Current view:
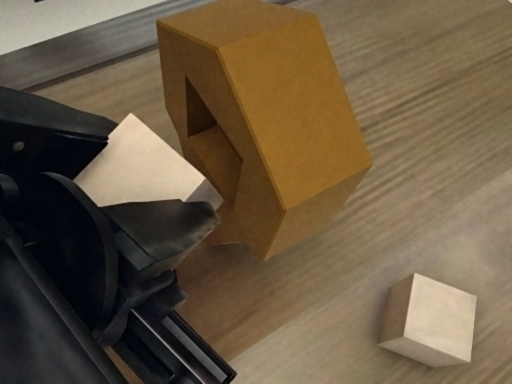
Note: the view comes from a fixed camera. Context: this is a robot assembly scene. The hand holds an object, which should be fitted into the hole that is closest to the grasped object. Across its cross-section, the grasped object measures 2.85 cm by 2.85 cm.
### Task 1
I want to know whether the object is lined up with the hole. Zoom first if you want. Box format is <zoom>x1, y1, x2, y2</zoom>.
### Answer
<zoom>70, 60, 310, 300</zoom>
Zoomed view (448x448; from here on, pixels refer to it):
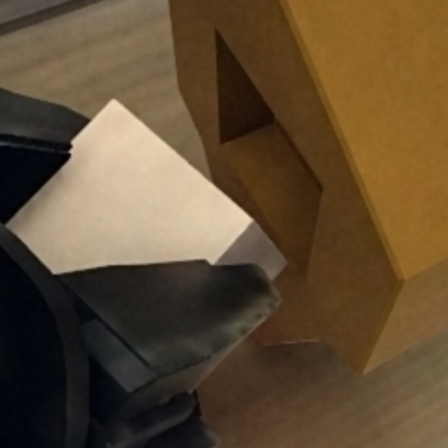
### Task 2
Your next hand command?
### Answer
Tilt the object's tail end 23° up in the image and 9° toward the camera, pivoting on its leading end. Roll it 3° counterclockwise, as seen from its tail end. Then push it straight in.
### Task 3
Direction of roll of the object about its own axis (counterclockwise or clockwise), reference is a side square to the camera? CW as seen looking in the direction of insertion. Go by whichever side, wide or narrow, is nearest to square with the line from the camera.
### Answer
counterclockwise
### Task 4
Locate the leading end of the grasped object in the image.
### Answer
[208, 186]
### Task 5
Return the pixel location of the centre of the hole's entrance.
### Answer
[263, 163]
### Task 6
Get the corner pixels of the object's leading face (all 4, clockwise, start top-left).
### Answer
[112, 96], [254, 219], [289, 262], [173, 162]
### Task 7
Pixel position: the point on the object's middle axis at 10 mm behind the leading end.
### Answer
[165, 233]
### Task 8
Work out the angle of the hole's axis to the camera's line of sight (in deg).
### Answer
74°
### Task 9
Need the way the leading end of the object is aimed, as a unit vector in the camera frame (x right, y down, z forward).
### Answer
[0.66, -0.74, 0.11]
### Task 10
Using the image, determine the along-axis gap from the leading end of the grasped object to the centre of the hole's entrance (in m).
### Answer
0.0098 m
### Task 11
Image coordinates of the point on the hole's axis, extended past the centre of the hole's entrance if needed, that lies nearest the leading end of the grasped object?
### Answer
[208, 187]
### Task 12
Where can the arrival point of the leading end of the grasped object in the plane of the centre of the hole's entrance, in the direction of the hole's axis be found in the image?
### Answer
[263, 162]
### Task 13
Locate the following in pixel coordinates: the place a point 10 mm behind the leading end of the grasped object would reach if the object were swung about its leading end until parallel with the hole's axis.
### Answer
[150, 212]
